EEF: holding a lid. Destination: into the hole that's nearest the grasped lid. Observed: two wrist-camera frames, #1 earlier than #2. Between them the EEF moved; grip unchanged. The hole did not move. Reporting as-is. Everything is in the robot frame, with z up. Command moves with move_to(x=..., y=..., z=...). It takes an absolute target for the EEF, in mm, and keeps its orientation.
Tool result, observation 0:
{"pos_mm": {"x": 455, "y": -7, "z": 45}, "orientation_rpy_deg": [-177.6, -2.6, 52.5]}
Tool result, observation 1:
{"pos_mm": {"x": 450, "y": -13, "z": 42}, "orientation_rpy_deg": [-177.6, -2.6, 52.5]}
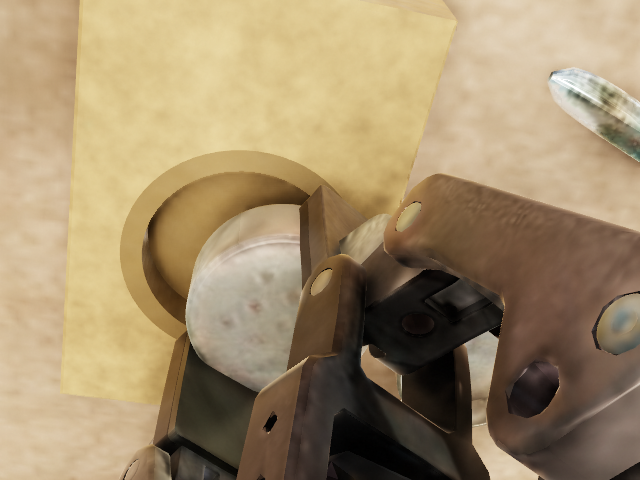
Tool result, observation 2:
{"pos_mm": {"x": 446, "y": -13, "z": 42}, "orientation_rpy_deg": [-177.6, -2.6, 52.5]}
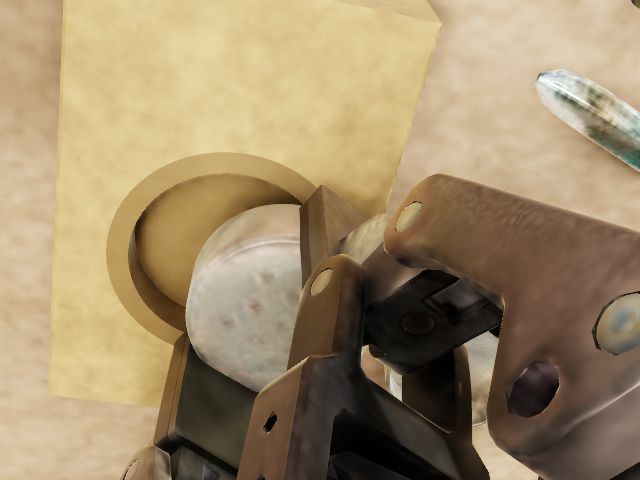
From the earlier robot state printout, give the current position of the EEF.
{"x": 446, "y": -13, "z": 42}
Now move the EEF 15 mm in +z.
move_to(x=446, y=-13, z=57)
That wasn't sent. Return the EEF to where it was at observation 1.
move_to(x=450, y=-13, z=42)
